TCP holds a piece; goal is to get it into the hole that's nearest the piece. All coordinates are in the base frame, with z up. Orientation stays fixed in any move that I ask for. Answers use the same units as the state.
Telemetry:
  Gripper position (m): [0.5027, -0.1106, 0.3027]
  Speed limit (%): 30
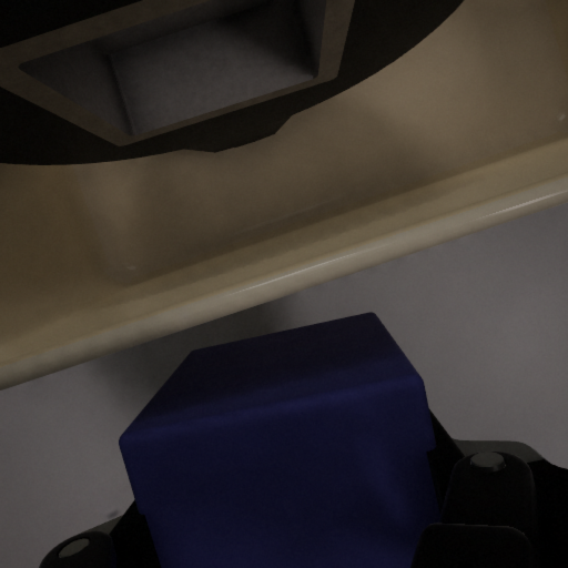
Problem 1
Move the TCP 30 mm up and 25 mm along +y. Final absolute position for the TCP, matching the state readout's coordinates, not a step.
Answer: [0.5027, -0.0856, 0.3327]
